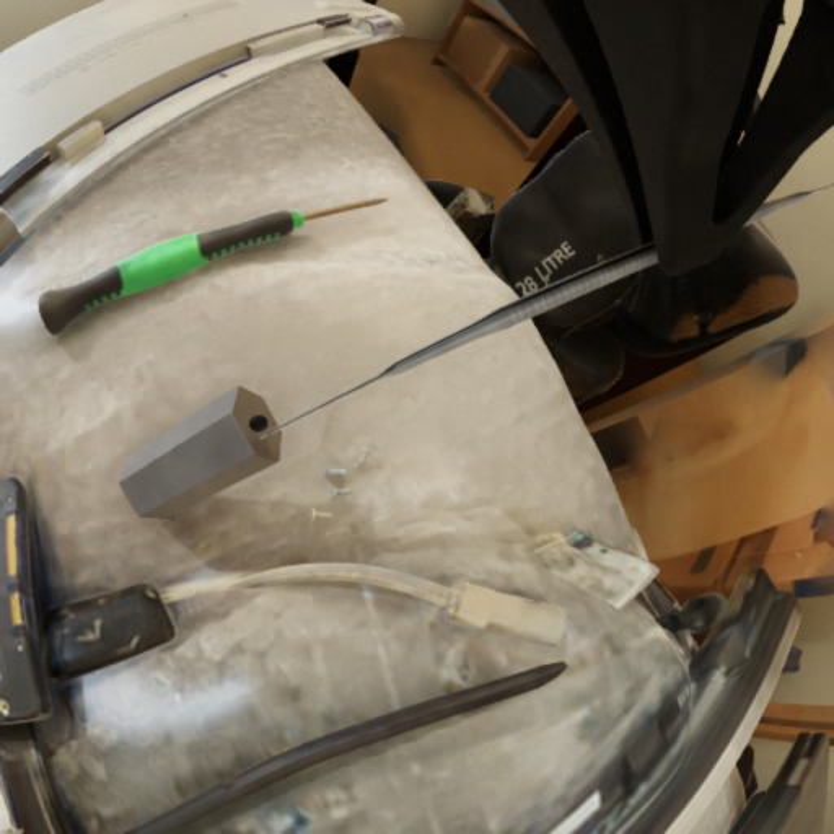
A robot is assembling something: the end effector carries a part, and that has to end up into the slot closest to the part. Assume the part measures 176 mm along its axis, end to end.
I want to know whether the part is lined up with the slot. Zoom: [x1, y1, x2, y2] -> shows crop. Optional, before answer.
[200, 360, 370, 530]
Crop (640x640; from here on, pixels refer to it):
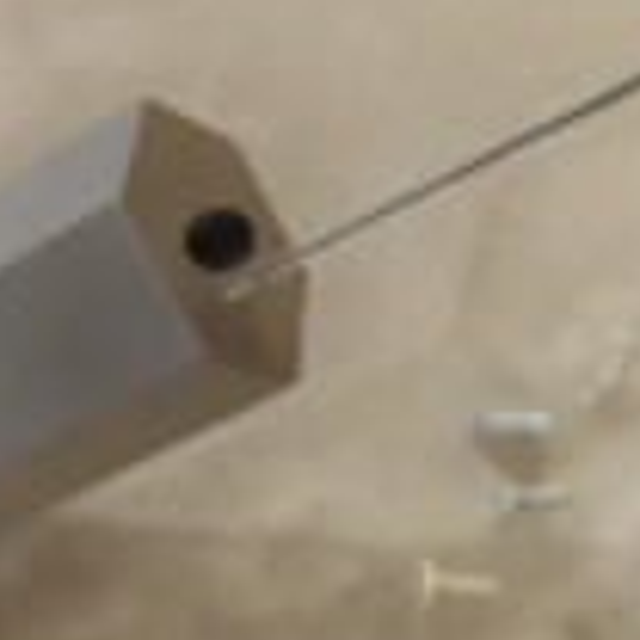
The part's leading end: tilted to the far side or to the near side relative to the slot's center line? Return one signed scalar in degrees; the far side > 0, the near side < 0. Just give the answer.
0
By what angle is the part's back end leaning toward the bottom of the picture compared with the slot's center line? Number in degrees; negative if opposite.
0
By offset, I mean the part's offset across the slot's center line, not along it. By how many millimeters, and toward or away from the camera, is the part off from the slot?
4.4 mm toward the camera.
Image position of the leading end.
(219, 296)
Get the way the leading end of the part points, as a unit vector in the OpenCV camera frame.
[-0.90, 0.42, 0.14]
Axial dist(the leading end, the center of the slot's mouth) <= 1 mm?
Yes
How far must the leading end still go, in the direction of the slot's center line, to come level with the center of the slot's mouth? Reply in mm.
0.5 mm
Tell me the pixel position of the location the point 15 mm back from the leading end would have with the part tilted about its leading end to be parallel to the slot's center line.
(444, 177)
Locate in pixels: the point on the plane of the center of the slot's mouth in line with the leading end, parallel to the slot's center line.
(211, 300)
